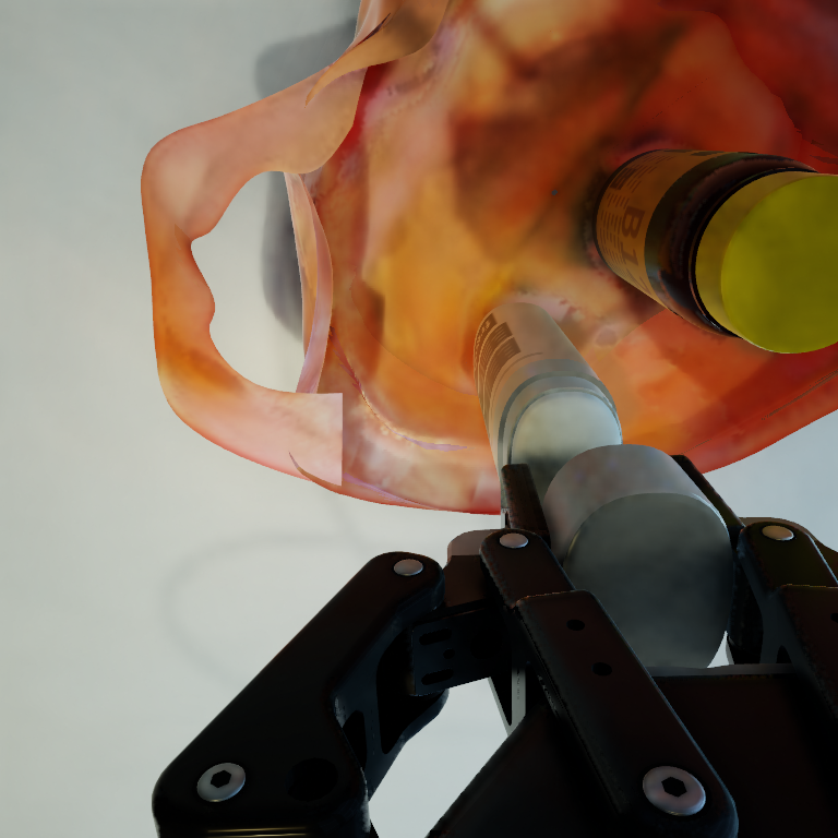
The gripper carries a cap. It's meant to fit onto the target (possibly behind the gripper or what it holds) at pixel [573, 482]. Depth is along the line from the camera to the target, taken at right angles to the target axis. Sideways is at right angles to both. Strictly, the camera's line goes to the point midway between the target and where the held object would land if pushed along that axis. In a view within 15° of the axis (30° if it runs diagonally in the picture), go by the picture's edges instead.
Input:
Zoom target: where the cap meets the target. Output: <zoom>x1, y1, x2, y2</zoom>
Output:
<zoom>470, 420, 750, 700</zoom>
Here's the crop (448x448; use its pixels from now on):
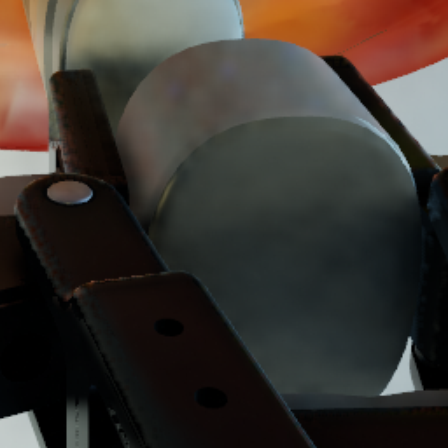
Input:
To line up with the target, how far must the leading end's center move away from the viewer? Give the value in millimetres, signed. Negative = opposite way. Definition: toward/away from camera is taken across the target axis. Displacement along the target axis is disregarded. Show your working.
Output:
Leading end at [232, 196], target at [165, 100]
Gap along the axis ≈ 25.1 mm
Pushed straight on, it lands at [187, 109]
Its miss has a component of 18.0 px away from the viewer
Scale that way ≈ 6.01 px/mm
Offset = 18.0 / 6.01 = 3.0 mm
So: -3.0
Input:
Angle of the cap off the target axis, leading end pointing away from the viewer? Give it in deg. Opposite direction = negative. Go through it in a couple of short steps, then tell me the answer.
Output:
Leading end at [232, 196]
20 mm back along its center line: [278, 287]
If it were straight, that would be at [279, 289]
The difference has a component of 2.2 px toward the viewer
At about 7.45 px/mm, that's 2.2 / 7.45 = 0.3 mm
Its back end leans asin(0.3 / 20) = 1° that way, so its leading end points away from the viewer
So: +1
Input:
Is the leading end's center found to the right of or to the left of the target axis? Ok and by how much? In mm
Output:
Right, 2.2 mm
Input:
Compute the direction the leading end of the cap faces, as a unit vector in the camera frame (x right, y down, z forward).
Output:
[0.00, -0.34, 0.94]
